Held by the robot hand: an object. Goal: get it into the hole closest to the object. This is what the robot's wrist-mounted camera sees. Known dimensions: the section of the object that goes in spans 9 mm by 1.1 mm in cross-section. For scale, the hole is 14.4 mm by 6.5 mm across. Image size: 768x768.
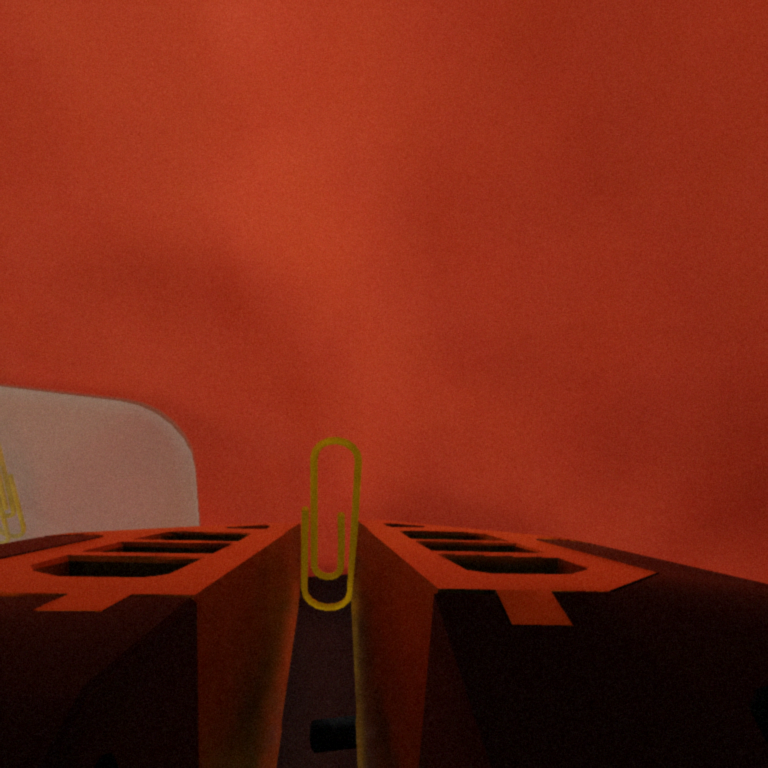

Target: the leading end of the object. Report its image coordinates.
[326, 609]

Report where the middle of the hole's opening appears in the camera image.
[345, 732]

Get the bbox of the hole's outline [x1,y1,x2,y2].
[308, 712, 383, 753]

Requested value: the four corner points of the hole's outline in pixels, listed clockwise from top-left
[308, 720], [378, 712], [383, 744], [310, 753]

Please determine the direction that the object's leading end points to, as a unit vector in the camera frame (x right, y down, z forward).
[-0.06, 0.90, 0.44]

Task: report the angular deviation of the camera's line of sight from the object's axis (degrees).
41.7

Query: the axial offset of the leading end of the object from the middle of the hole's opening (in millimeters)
34

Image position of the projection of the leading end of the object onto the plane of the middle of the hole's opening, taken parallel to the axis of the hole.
[321, 730]

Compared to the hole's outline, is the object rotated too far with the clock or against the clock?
with

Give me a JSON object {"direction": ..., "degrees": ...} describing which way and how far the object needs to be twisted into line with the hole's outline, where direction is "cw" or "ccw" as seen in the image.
{"direction": "ccw", "degrees": 11.5}

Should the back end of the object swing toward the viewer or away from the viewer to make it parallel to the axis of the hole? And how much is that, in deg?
1.0° toward

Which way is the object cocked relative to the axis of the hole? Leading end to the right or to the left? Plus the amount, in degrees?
0.8° right

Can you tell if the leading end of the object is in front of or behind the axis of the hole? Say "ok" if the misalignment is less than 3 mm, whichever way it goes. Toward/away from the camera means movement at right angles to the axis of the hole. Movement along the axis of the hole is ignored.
ok

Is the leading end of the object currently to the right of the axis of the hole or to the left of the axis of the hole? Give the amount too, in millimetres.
5 mm left

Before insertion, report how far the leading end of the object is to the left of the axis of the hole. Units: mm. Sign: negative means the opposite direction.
5

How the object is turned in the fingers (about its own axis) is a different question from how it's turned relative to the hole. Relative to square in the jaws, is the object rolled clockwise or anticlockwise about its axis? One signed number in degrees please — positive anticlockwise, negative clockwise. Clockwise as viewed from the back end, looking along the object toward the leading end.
-5.4
